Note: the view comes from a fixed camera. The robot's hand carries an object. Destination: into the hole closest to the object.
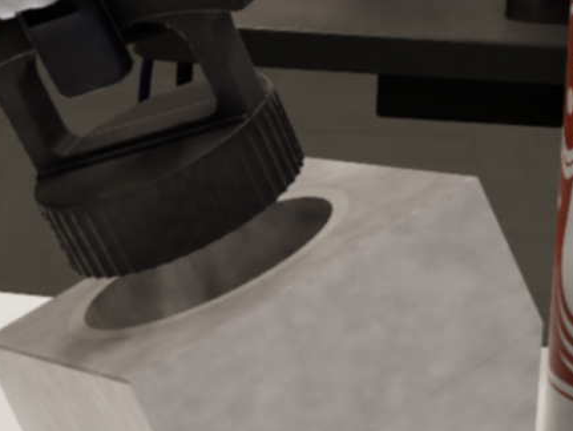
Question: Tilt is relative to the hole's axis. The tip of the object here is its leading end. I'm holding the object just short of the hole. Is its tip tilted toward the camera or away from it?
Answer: Away from the camera.
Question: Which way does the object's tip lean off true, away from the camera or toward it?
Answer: Away
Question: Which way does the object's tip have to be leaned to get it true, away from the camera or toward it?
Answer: Toward
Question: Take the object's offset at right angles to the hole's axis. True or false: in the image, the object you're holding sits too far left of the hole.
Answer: False
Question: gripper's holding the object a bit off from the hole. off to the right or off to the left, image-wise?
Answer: to the right
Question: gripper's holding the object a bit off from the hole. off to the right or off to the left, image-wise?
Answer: to the right
